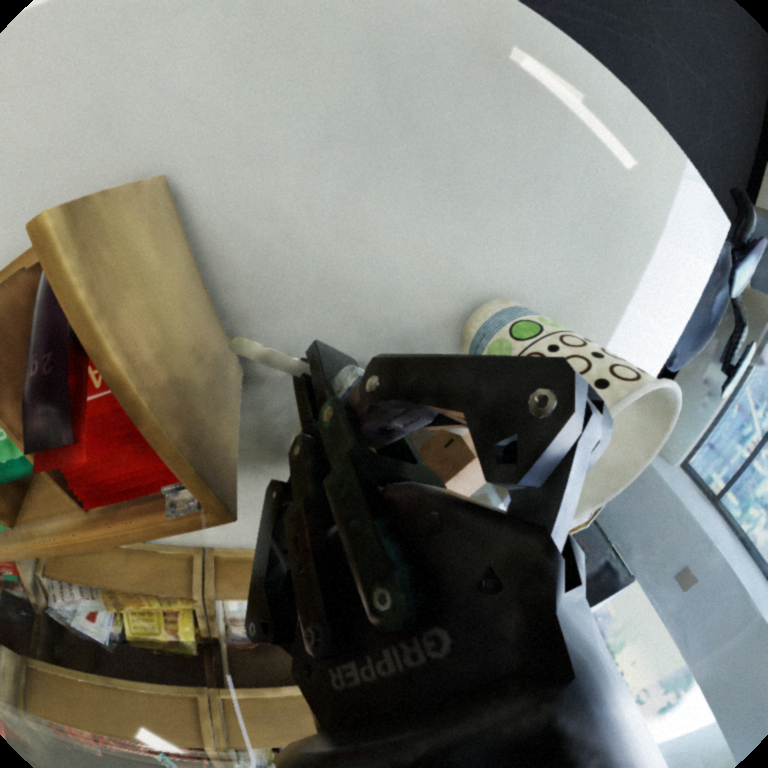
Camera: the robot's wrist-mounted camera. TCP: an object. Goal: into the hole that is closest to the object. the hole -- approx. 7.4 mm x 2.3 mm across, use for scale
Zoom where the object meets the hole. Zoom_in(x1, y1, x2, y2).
zoom_in(420, 380, 520, 480)
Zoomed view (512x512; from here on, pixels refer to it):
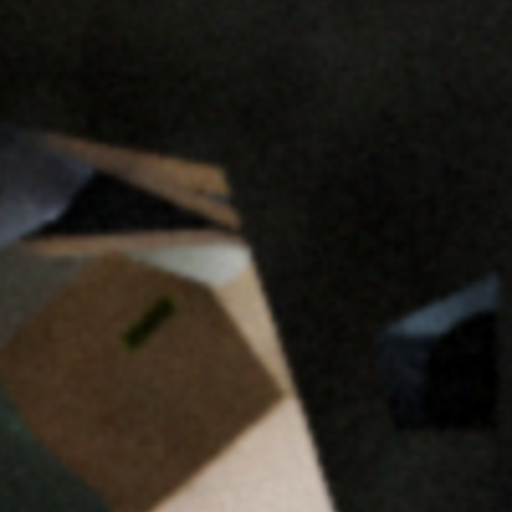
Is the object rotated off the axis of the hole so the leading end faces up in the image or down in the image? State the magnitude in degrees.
0°
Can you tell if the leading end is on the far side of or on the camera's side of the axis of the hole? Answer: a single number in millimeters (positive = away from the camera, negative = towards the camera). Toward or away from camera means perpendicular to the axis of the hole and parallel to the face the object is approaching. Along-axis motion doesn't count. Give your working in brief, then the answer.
Leading end at (241, 266), hole at (149, 323)
Gap along the axis ≈ 1.2 mm
Pushed straight in, it lands at (245, 268)
Its miss has a component of 73.6 px towards the camera
Scale that way ≈ 7.49 px/mm
Offset = 73.6 / 7.49 = 9.8 mm
=> -9.8
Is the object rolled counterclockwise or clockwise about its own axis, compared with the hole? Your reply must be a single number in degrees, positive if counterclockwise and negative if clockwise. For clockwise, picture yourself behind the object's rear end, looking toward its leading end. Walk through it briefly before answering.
Across its leading end, its midline runs from (226, 284) to (256, 247)
Matched to the hole, that would run from (224, 282) to (257, 249)
So it's rolled about 8° counterclockwise
=> 8
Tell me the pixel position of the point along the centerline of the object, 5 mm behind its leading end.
(216, 257)
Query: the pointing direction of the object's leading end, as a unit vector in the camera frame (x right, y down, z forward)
[0.71, 0.30, 0.64]
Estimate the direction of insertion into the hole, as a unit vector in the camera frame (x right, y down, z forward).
[0.64, 0.28, 0.71]
